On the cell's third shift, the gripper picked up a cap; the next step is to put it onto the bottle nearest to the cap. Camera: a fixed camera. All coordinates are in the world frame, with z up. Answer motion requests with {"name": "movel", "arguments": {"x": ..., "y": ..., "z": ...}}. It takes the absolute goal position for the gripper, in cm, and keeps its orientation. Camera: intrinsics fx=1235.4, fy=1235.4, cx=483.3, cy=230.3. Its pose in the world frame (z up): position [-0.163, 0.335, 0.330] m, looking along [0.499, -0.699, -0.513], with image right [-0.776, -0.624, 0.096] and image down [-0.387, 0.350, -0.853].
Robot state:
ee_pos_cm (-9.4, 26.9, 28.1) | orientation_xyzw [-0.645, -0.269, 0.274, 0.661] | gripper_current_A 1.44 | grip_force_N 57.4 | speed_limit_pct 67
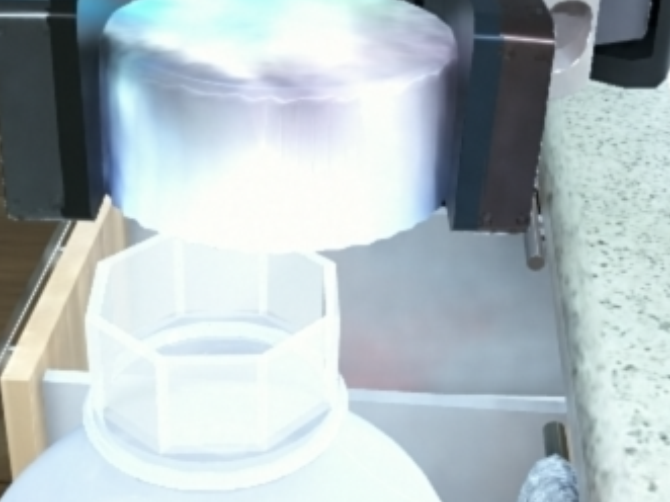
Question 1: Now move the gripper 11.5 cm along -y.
{"name": "movel", "arguments": {"x": -9.4, "y": 15.4, "z": 28.1}}
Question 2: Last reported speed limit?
67%
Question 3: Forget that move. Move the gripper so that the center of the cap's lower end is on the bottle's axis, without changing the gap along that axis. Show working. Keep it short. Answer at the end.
Now at (-9.4, 26.9, 28.1)
Move by (1.0, 0.0, 0.0)
x: -9.4 + 1.0 = -8.4
y: 26.9 + 0.0 = 26.9
z: 28.1 + 0.0 = 28.1
Answer: {"name": "movel", "arguments": {"x": -8.4, "y": 26.9, "z": 28.1}}
